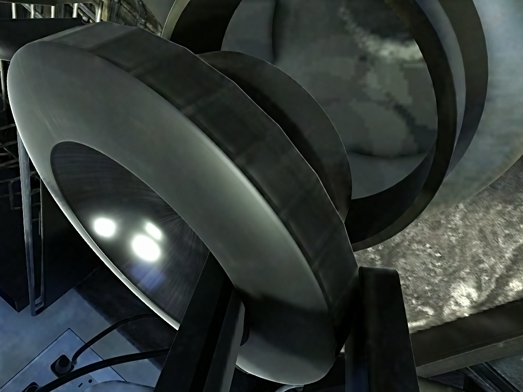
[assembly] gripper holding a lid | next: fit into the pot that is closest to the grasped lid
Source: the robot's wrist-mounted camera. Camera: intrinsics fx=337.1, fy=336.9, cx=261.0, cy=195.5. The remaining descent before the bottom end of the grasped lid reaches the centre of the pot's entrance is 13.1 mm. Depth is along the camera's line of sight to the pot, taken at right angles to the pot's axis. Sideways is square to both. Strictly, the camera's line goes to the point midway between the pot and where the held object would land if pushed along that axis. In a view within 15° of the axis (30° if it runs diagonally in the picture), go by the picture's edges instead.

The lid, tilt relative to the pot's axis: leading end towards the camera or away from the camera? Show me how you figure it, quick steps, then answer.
Leading end at (251, 160)
30 mm back along its center line: (181, 223)
If it were straight, that would be at (188, 215)
The difference has a component of 11.4 px away from the camera
At about 2.33 px/mm, that's 11.4 / 2.33 = 4.9 mm
Its back end leans asin(4.9 / 30) = 9° that way, so its leading end points towards the camera
So: towards
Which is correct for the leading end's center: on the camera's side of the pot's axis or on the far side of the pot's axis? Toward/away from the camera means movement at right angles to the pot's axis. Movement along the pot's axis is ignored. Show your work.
Leading end at (251, 160), pot at (276, 132)
Gap along the axis ≈ 13.1 mm
Pushed straight in, it lands at (271, 143)
Its miss has a component of 10.0 px away from the camera
Scale that way ≈ 2.51 px/mm
Offset = 10.0 / 2.51 = 4.0 mm
So: far side
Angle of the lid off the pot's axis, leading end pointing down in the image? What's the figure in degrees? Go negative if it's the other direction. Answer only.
-1
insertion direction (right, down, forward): [0.48, -0.51, 0.71]
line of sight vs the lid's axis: 51 degrees
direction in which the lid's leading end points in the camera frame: [0.56, -0.58, 0.59]
